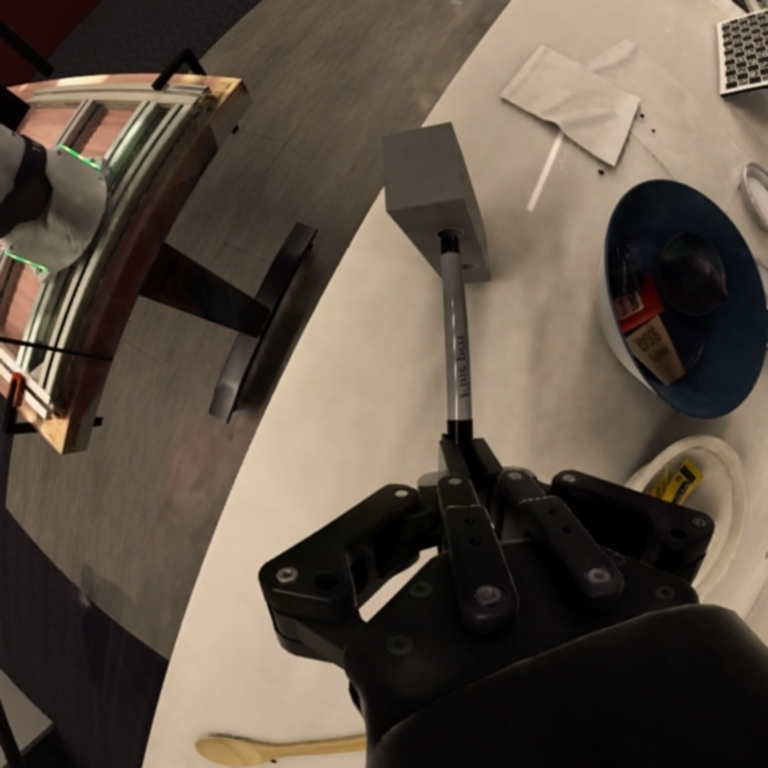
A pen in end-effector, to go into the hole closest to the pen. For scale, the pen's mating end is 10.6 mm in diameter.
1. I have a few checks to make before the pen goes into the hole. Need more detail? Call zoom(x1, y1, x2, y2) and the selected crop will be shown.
zoom(390, 200, 510, 320)
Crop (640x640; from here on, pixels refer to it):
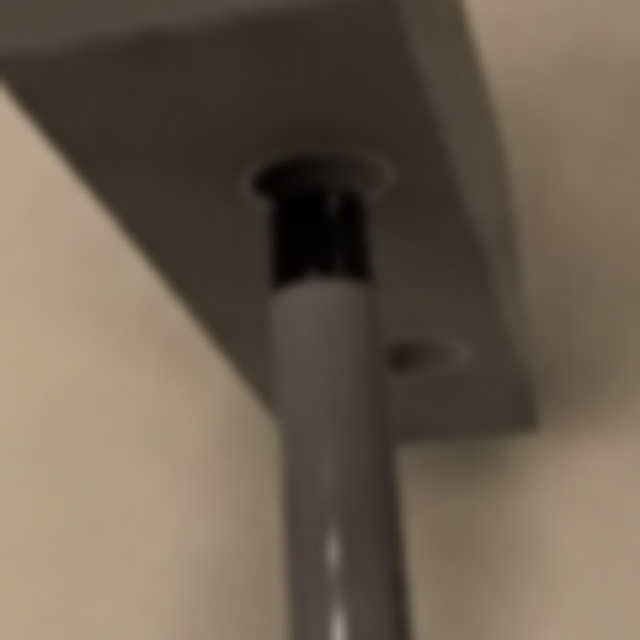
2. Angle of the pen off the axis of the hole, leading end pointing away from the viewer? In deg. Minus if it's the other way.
+0.3
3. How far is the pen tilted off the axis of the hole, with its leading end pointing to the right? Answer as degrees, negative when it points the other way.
+0.7
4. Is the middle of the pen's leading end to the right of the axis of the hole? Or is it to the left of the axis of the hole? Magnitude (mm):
Left, 0.3 mm
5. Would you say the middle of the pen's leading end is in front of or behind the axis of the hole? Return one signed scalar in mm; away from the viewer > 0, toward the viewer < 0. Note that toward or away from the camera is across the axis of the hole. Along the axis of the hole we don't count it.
-2.3
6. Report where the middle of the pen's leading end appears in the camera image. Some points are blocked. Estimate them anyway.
(317, 202)
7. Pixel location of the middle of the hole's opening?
(318, 180)
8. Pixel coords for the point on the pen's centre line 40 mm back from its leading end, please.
(349, 630)
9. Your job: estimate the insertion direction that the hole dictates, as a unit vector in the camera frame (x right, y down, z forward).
[-0.05, -1.00, 0.02]
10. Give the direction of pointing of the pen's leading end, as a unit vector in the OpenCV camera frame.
[-0.03, -1.00, 0.03]
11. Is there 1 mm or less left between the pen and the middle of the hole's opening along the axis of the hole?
No
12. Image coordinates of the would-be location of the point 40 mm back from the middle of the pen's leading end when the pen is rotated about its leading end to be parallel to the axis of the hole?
(355, 631)
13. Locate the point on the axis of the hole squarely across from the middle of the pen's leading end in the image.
(321, 212)
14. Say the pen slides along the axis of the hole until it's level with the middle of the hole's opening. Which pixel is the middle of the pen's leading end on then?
(314, 171)
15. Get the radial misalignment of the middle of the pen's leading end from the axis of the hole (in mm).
2.3 mm
